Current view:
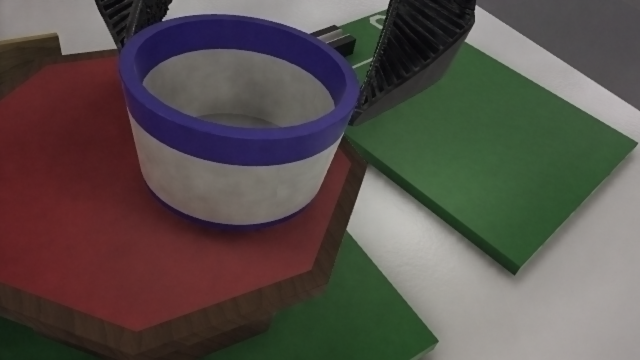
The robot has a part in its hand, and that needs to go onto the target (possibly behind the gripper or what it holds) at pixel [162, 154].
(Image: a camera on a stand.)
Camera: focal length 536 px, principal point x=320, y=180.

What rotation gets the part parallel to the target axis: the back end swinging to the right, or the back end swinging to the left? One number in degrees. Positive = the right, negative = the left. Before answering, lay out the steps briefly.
Bottom at x=234, y=166
30 mm back along its center line: x=241, y=90
If it were straight, that would be at x=239, y=94
The difference has a component of 2.6 px to the right
At about 3.38 px/mm, that's 2.6 / 3.38 = 0.8 mm
Its back end leans asin(0.8 / 30) = 2° that way, so its bottom points to the left
Answer: -2
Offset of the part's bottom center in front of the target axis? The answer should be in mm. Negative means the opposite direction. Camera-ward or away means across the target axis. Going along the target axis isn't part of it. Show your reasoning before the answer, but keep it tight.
Bottom at x=234, y=166, target at x=162, y=154
Gap along the axis ≈ 4.0 mm
Pushed straight on, it lands at x=233, y=175
Its miss has a component of 19.4 px toward the viewer
Scale that way ≈ 2.02 px/mm
Offset = 19.4 / 2.02 = 9.6 mm
Answer: 9.6
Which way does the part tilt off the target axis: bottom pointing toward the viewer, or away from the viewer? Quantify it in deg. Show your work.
If it were straight, the part would be seen about 46° from end-on
It's seen about 50° from end-on
Its back end leans 50 - 46 = 4° away from the viewer, so its bottom points toward the viewer
Answer: 4 degrees toward
